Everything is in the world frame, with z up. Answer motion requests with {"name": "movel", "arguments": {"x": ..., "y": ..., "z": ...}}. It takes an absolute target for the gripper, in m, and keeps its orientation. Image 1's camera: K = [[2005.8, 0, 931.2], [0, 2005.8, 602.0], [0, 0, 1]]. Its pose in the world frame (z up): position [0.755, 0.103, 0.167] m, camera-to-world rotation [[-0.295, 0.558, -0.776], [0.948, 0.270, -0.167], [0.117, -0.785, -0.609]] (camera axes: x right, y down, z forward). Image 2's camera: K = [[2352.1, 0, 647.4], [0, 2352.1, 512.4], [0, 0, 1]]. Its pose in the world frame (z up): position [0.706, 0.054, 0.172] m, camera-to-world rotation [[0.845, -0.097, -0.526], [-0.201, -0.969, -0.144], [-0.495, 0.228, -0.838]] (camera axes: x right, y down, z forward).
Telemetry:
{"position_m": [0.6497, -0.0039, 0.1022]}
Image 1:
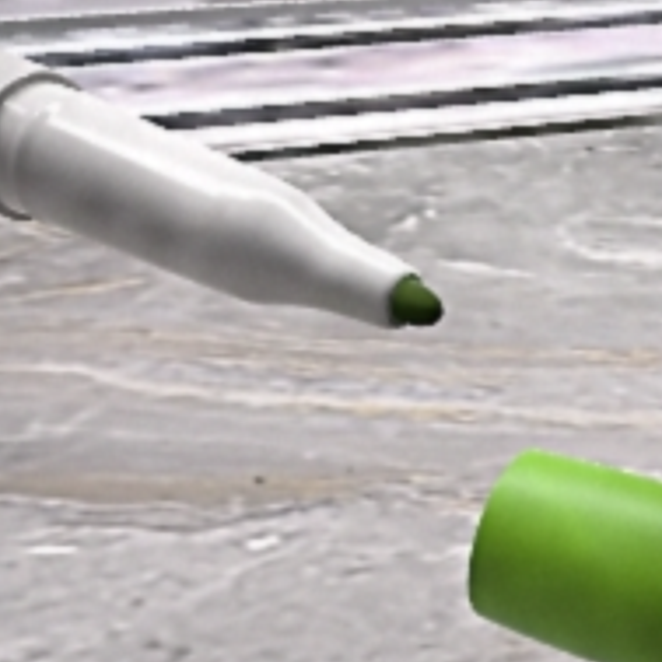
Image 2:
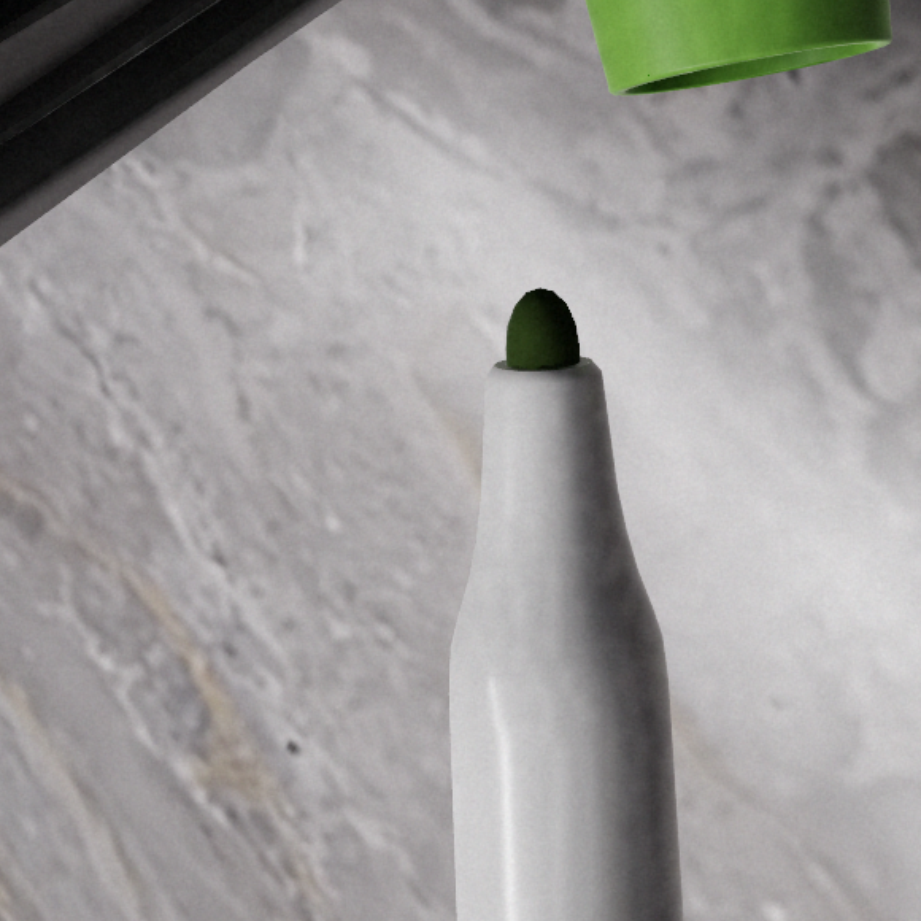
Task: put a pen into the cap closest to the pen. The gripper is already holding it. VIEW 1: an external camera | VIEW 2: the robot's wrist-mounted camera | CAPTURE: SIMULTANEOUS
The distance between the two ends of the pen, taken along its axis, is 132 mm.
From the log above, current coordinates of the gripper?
[0.6497, -0.0039, 0.1022]
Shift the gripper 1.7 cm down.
{"name": "movel", "arguments": {"x": 0.6497, "y": -0.0039, "z": 0.0852}}
